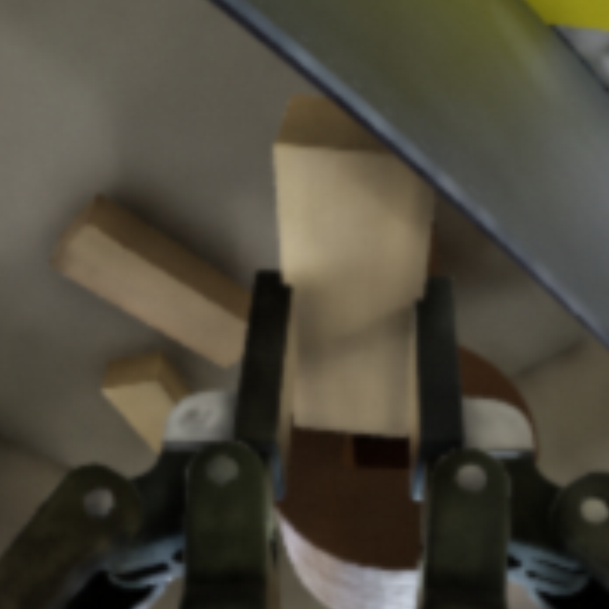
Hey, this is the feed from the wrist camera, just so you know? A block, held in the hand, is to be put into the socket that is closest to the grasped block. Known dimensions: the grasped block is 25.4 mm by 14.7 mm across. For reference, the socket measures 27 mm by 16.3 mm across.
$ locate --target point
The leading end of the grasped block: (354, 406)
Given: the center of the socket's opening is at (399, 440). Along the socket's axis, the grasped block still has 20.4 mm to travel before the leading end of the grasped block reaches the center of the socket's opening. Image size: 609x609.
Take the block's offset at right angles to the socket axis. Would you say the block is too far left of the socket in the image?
Yes
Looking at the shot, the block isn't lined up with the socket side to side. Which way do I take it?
Right
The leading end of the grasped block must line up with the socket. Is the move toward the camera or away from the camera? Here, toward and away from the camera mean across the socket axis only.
Away
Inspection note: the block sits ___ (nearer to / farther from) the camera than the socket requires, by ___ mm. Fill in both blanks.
Nearer to, 3 mm
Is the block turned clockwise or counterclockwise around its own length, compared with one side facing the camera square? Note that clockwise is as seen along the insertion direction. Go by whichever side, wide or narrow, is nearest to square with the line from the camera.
Clockwise
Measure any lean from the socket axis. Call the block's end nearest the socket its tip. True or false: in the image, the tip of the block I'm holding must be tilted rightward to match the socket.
True
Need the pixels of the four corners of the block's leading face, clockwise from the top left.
(304, 376), (412, 386), (407, 439), (294, 427)
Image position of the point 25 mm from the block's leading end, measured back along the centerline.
(355, 335)
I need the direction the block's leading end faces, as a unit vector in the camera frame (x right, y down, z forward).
[-0.09, 0.58, 0.81]
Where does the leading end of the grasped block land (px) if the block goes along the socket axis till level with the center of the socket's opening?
(359, 453)
